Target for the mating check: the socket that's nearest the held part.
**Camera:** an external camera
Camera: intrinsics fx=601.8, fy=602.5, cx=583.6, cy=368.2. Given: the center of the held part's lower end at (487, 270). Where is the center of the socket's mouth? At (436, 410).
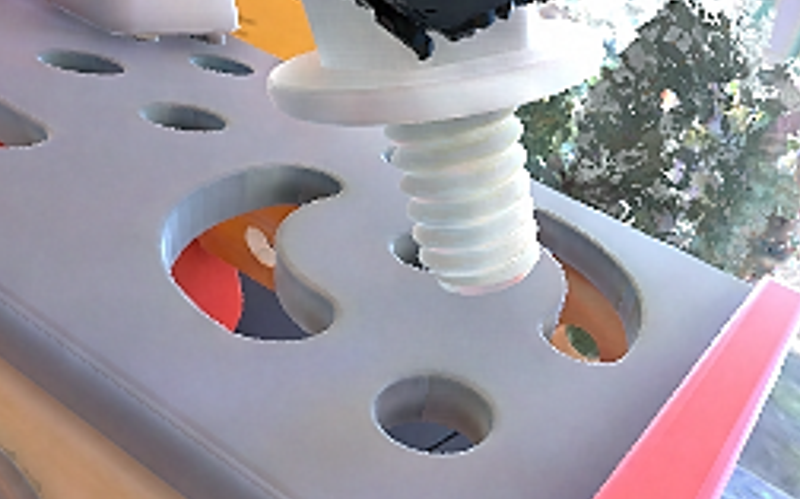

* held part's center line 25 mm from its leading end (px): (443, 57)
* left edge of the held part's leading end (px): (435, 275)
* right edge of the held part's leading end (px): (540, 265)
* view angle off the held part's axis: 63°
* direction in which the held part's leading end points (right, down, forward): [0.08, 0.79, 0.61]
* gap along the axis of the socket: 18.1 mm
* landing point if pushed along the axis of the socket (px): (461, 380)
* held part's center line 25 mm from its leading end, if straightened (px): (536, 64)
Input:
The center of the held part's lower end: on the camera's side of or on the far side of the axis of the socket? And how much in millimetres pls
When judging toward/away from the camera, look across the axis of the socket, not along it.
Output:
far side, 7.7 mm
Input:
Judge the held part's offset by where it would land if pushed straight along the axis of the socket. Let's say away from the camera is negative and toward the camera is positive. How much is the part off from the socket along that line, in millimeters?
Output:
-7.7 mm
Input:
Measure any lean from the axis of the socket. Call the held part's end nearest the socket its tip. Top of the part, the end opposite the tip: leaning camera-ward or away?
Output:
Camera-ward
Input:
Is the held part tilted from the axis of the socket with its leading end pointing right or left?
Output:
right
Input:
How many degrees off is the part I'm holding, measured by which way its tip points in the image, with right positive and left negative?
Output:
22°
